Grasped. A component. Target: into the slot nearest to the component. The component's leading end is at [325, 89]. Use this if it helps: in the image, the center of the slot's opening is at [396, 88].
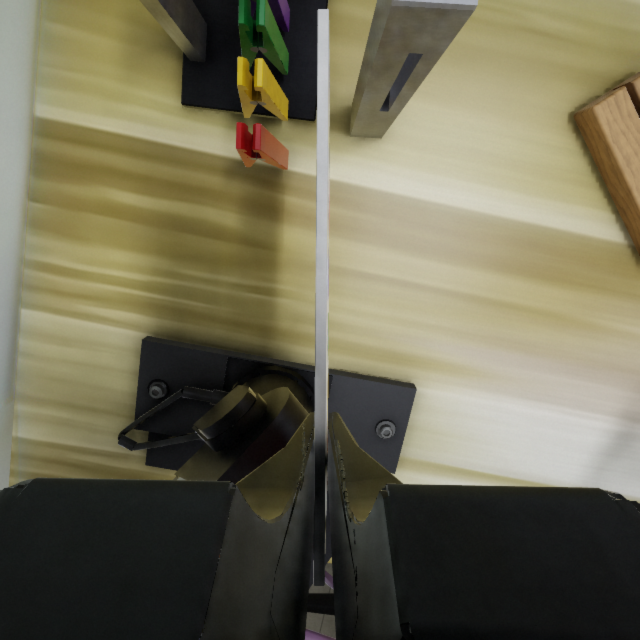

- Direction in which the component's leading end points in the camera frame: [0.01, -1.00, 0.00]
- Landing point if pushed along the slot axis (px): [327, 55]
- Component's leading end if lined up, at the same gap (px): [394, 115]
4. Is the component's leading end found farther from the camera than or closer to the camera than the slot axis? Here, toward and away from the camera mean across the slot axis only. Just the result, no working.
Closer
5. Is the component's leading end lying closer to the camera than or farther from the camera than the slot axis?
Closer
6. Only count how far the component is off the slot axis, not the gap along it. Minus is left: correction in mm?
27.3 mm
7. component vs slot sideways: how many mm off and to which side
27.3 mm, left
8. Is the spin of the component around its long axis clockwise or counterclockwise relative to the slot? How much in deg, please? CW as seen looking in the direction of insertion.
Counterclockwise, 1.4°
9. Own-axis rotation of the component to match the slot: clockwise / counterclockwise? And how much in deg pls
Clockwise, 1.4°
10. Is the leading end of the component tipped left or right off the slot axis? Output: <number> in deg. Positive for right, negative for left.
-3.8
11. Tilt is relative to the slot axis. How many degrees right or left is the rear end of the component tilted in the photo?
3.8° right.
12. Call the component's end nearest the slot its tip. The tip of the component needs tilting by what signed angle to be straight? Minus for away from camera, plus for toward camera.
+13.0°
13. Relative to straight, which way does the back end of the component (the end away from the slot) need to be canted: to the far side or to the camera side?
Far side
